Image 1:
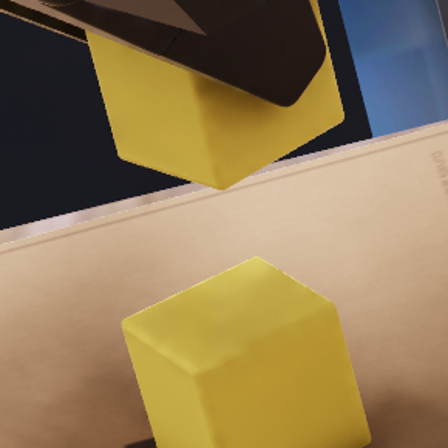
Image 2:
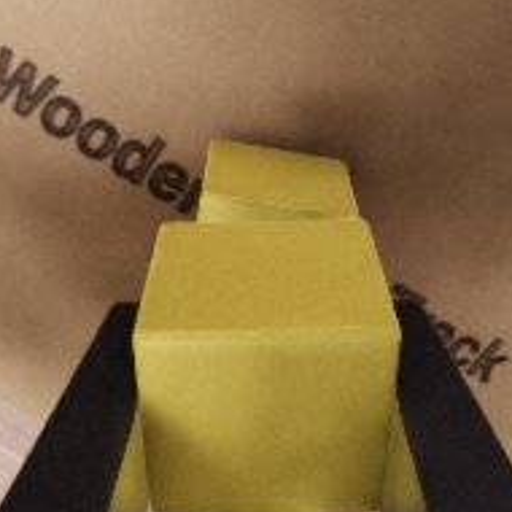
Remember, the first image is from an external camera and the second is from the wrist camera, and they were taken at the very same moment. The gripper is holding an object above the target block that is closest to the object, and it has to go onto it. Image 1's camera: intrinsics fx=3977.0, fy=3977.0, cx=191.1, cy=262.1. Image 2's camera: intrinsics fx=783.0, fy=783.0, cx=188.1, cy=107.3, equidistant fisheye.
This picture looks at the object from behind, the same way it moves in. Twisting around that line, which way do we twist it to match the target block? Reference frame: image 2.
Clockwise.

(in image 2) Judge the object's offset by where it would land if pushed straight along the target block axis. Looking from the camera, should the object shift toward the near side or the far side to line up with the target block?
Far side

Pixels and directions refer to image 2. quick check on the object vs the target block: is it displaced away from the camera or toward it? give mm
toward the camera, 10 mm

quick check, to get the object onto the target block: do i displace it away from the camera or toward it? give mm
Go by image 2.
away from the camera, 10 mm
